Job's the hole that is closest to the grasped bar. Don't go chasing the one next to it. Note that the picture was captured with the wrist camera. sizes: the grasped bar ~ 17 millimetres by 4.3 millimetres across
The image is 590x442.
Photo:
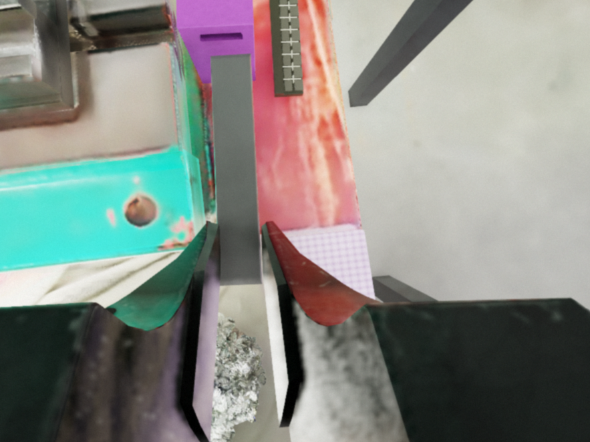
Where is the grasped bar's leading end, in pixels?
(230, 55)

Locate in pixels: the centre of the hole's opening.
(221, 37)

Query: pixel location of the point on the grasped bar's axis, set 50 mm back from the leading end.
(235, 173)

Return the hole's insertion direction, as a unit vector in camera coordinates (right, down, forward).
[-0.04, -0.99, 0.11]

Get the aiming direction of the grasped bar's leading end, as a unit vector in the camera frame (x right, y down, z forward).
[-0.05, -0.99, 0.13]

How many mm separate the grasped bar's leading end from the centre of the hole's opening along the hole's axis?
12.4 mm

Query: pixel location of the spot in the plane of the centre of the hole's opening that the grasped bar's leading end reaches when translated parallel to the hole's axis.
(229, 27)

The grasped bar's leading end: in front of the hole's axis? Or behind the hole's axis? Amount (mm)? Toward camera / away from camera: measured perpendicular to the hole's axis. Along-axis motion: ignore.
In front, 8.8 mm

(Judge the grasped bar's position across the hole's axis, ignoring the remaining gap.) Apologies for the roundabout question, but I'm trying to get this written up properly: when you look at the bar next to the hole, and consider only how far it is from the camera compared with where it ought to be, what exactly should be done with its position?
Move it farther from the camera

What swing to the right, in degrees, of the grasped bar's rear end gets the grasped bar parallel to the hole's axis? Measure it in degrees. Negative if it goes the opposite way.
0

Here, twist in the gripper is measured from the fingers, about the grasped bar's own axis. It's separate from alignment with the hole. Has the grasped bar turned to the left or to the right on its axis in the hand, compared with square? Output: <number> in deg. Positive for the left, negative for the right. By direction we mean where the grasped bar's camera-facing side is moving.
4

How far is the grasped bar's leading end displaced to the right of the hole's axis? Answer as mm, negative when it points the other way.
3.9

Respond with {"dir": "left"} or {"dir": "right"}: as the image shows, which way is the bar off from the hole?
{"dir": "right"}

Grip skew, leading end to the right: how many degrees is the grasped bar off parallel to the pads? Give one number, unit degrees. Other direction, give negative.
-1

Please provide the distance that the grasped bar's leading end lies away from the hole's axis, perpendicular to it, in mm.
9.6 mm
